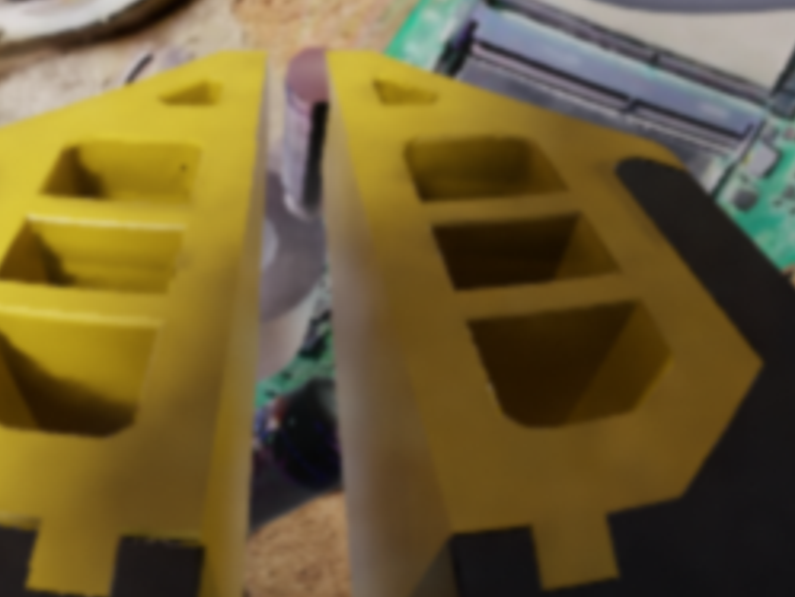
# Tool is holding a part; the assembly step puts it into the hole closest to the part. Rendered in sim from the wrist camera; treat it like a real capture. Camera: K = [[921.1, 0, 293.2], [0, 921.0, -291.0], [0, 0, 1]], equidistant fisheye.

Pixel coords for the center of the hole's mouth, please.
(231, 241)
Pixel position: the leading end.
(307, 214)
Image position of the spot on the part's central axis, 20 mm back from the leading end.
(313, 148)
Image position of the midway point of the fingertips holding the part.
(294, 87)
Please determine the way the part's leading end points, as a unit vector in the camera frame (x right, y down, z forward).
[-0.02, 0.81, 0.59]
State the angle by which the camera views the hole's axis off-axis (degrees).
24.6
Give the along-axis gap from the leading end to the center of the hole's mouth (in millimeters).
4.0
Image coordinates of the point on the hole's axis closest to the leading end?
(232, 228)
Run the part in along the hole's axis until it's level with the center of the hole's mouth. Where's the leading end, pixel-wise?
(304, 226)
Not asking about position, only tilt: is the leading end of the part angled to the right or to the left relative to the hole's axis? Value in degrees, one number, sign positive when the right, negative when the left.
3.1
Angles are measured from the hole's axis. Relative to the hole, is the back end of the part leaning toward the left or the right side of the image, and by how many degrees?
Toward the left side, 3.1 degrees
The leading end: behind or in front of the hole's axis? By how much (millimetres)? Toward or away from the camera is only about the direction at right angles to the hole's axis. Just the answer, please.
3.8 mm behind
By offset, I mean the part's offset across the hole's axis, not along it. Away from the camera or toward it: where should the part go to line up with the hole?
Toward it
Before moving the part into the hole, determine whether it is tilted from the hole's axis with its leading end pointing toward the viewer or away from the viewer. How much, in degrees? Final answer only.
4.2° away
